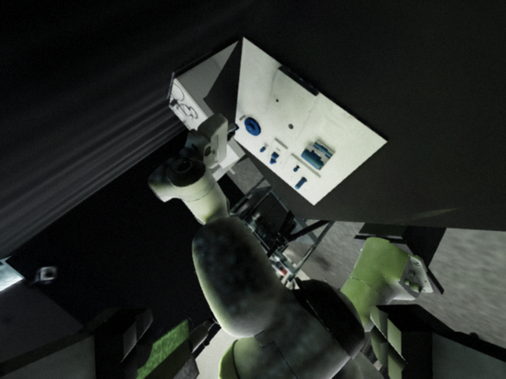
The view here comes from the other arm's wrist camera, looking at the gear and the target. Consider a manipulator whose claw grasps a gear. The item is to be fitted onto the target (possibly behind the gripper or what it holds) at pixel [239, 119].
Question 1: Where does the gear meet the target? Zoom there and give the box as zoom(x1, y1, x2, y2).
zoom(170, 70, 270, 170)
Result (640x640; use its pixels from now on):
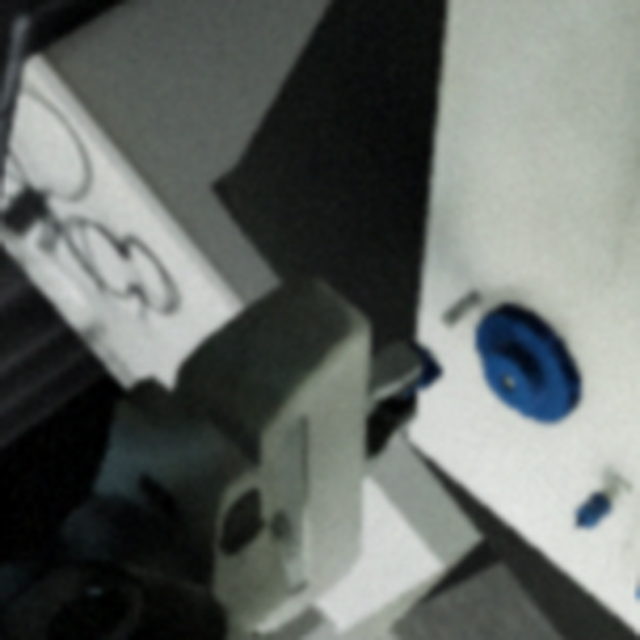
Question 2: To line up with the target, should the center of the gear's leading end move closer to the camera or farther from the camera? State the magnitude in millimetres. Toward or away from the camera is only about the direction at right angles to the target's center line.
Unclear from this view: somewhere between 19.0 mm closer and 2.0 mm closer. A closer look or another angle would help.
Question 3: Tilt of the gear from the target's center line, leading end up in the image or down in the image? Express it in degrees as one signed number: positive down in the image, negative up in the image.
0
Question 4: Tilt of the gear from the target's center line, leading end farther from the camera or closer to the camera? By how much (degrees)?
0°
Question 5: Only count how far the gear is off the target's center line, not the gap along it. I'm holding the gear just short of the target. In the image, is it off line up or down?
down
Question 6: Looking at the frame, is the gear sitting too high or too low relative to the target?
Too low
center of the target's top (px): [446, 320]
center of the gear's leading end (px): [425, 360]
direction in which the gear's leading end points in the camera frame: [0.65, -0.66, 0.37]
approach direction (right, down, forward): [0.66, -0.65, 0.38]
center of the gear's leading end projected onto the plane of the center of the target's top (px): [453, 338]
